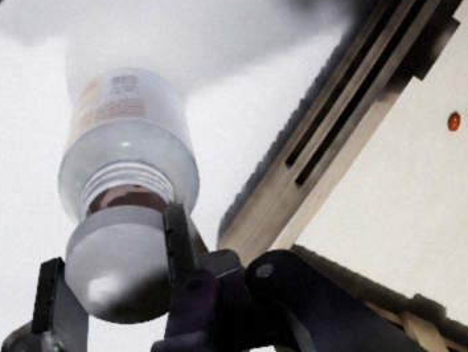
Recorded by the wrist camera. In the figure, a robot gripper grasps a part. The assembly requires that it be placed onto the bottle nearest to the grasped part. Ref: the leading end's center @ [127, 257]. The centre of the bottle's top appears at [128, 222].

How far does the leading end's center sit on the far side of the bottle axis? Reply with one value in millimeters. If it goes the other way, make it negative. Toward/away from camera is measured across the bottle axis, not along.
-3.4
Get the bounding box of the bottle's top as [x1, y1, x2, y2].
[80, 179, 177, 261]
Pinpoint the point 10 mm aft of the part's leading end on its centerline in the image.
[127, 276]
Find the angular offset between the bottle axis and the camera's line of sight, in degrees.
32
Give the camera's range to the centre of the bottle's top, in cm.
24.2 cm
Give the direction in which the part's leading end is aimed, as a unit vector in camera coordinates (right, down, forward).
[0.01, -0.51, 0.86]
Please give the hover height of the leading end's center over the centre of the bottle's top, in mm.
26.9
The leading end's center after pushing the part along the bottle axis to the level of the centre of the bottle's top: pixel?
[127, 214]
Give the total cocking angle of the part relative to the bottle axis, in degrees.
2
